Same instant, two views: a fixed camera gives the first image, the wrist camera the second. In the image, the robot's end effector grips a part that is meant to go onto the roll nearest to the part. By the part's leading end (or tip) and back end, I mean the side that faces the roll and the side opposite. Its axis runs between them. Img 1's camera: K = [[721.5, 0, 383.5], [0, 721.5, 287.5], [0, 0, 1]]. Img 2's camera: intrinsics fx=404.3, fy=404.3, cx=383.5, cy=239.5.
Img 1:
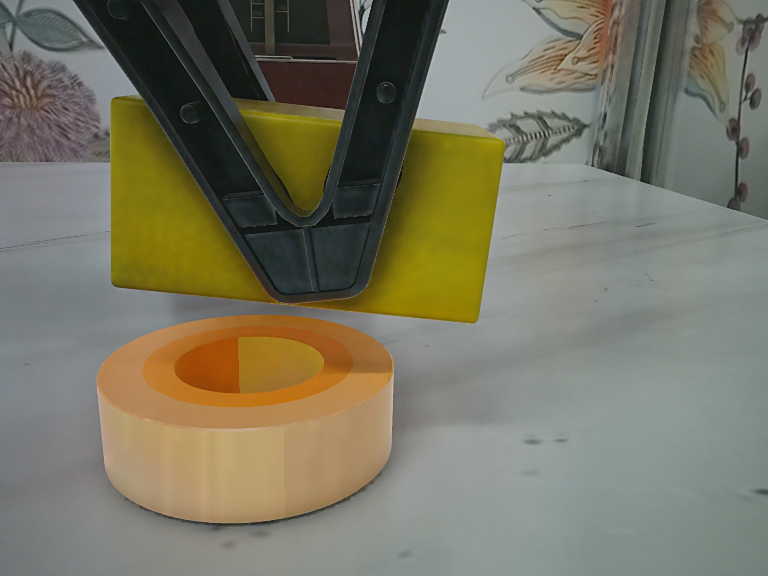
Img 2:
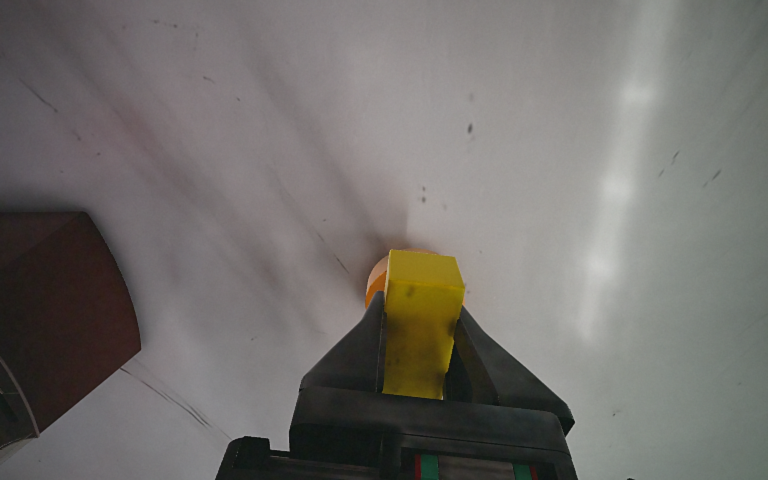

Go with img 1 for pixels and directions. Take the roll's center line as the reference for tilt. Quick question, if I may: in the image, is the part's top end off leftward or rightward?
It is off 5° rightward.
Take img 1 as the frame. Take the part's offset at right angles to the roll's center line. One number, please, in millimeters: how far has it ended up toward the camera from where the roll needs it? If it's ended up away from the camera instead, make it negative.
-0.8 mm
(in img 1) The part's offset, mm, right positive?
9.8 mm
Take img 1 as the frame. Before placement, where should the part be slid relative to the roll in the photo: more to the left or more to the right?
It should be slid more to the left.
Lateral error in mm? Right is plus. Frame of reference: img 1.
9.8 mm
